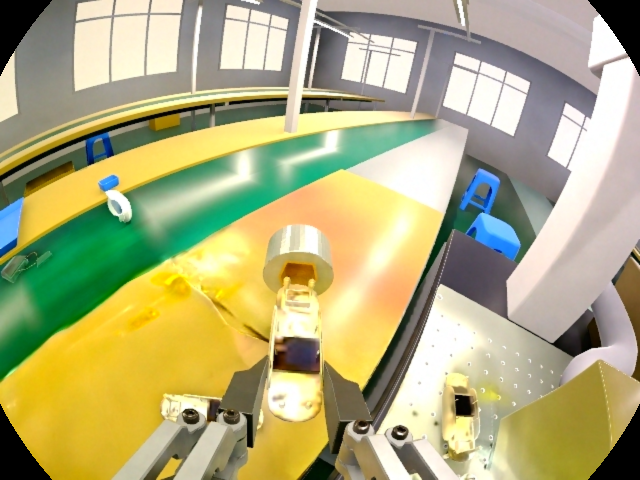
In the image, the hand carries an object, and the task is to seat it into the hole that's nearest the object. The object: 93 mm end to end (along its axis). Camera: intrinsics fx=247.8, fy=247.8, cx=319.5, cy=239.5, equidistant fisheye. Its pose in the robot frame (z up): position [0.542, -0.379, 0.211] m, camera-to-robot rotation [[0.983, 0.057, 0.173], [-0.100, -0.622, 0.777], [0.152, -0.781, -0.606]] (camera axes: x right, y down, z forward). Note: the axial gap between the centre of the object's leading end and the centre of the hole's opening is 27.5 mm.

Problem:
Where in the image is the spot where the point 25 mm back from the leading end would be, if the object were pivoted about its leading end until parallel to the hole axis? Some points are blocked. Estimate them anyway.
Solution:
(297, 314)
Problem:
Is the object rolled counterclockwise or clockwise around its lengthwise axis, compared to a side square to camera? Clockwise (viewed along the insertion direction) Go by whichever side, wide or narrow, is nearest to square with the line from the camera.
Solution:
clockwise
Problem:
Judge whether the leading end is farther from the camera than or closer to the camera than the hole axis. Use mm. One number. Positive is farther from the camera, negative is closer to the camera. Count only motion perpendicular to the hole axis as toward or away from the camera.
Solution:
-22
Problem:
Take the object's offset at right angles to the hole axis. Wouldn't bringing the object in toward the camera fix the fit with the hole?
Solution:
No
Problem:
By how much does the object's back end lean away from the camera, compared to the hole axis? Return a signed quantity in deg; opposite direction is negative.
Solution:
2
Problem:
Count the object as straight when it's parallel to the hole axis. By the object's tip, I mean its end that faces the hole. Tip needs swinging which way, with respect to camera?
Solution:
Away from the camera.
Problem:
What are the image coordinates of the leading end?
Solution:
(297, 285)
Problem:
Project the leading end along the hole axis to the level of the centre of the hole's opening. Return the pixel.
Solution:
(298, 258)
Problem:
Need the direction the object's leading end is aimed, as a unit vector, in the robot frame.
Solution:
[0.07, 1.00, 0.03]
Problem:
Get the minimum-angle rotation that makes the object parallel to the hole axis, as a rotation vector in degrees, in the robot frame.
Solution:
[-2, 0, 0]
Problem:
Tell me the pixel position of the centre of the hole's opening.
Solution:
(298, 278)
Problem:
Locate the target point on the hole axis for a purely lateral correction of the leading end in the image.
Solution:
(297, 303)
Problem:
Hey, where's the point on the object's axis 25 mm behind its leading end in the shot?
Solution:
(296, 314)
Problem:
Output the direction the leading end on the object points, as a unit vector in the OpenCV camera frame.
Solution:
[-0.03, -0.64, 0.77]
